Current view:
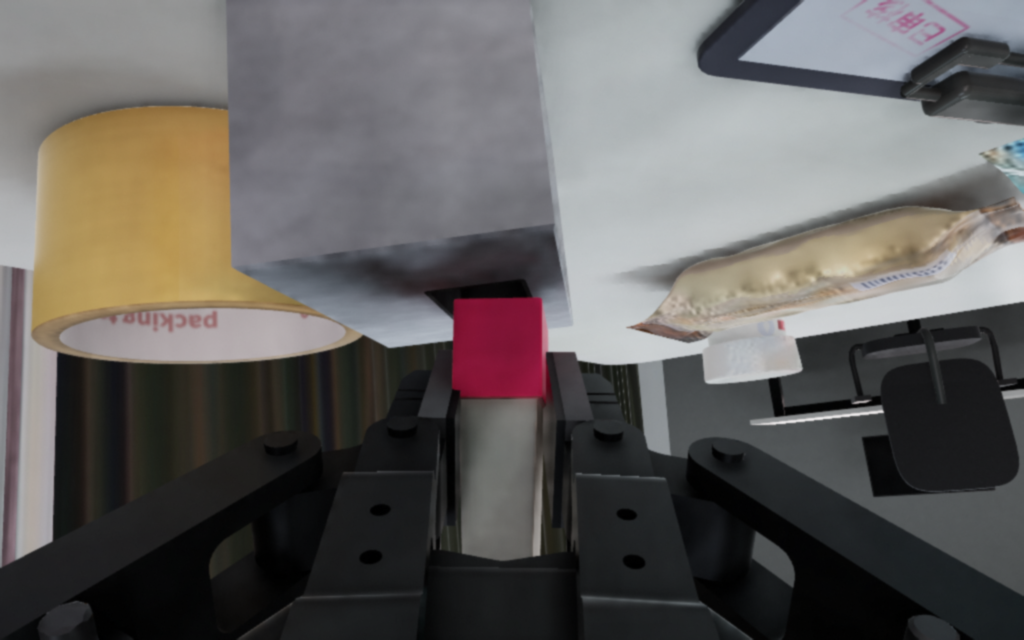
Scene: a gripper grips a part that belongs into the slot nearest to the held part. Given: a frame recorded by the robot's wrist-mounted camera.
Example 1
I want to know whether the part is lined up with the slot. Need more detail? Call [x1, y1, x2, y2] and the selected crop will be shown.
[200, 140, 700, 640]
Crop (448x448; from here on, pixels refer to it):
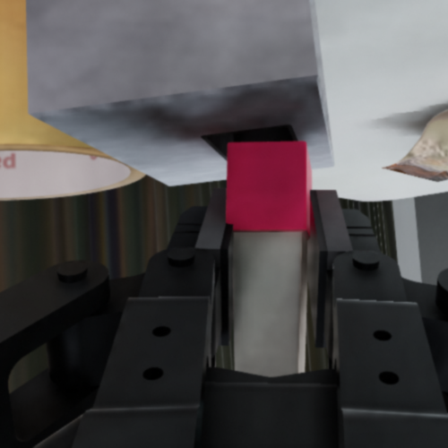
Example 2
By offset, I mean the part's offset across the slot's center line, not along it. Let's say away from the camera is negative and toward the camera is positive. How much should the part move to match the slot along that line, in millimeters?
-13.2 mm
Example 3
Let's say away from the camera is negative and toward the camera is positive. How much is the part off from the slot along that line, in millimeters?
+13.2 mm
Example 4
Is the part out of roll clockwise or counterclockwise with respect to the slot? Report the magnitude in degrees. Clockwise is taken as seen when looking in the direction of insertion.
Clockwise, 2°
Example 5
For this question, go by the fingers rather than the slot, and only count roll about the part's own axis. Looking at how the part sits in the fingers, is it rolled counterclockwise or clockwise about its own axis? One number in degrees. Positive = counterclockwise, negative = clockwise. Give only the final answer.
5
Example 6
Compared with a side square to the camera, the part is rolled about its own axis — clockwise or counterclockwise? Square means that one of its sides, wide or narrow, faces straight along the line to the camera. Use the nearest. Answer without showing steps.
Counterclockwise
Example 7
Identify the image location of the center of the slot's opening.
(259, 149)
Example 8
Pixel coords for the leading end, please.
(274, 158)
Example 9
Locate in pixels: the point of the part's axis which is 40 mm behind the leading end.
(273, 325)
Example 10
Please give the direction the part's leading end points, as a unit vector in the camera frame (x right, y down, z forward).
[0.00, -0.98, 0.20]
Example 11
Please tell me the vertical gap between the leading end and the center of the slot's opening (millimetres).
5.7 mm
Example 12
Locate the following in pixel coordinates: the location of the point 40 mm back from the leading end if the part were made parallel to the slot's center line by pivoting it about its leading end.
(290, 325)
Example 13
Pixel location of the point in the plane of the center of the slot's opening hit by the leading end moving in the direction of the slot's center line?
(272, 136)
